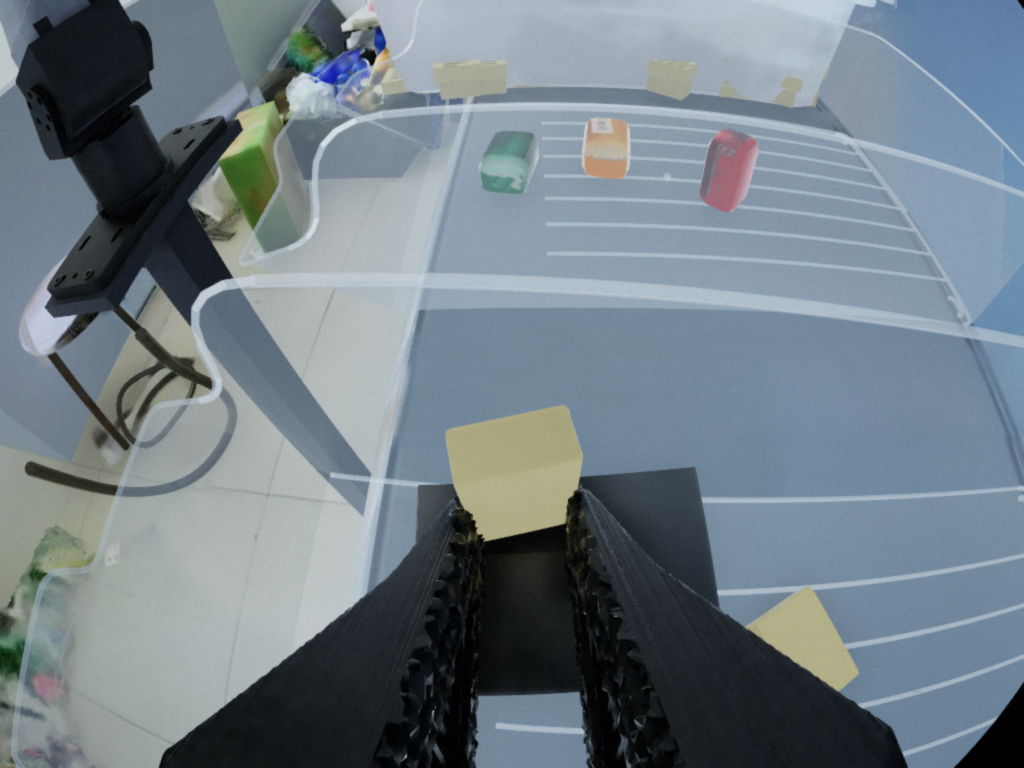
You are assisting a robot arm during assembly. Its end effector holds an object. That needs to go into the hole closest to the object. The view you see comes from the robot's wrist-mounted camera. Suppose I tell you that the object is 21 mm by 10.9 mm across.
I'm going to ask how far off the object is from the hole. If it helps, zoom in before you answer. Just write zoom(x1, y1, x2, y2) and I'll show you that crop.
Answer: zoom(410, 410, 620, 620)
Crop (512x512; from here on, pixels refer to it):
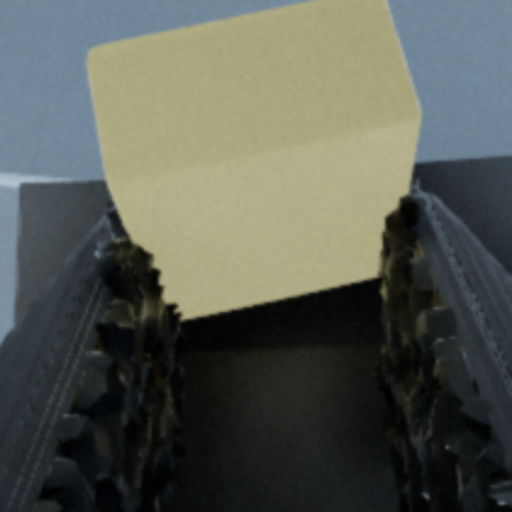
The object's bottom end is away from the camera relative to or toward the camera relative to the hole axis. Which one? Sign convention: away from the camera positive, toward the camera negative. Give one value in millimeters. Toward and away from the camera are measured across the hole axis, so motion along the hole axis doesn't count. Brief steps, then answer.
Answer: Bottom at (268, 245), hole at (280, 280)
Gap along the axis ≈ 4.6 mm
Pushed straight in, it lands at (270, 261)
Its miss has a component of 20.3 px away from the camera
Scale that way ≈ 10.26 px/mm
Offset = 20.3 / 10.26 = 2.0 mm
So: 2.0
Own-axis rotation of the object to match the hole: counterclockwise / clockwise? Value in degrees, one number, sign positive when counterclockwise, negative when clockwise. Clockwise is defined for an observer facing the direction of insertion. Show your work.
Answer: Across its bottom, its midline runs from (152, 270) to (382, 219)
Matched to the hole, that would run from (150, 250) to (386, 239)
So it's rolled about 10° counterclockwise
So: -10
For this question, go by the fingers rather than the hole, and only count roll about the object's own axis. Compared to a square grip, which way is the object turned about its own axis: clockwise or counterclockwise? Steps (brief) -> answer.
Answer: Across its bottom, its midline runs from (152, 270) to (382, 219)
Square in the fingers, that would run from (150, 249) to (386, 239)
So it's rolled about 11° counterclockwise
So: counterclockwise
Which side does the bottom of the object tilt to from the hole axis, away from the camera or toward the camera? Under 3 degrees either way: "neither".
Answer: neither
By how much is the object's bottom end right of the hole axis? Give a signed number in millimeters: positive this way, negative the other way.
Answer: -0.6
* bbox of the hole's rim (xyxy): [155, 207, 412, 353]
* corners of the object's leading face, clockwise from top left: (141, 214), (367, 165), (398, 275), (163, 327)
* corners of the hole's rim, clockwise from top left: (155, 221), (400, 207), (412, 339), (156, 353)
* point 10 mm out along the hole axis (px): (275, 245)
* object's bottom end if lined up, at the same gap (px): (278, 265)
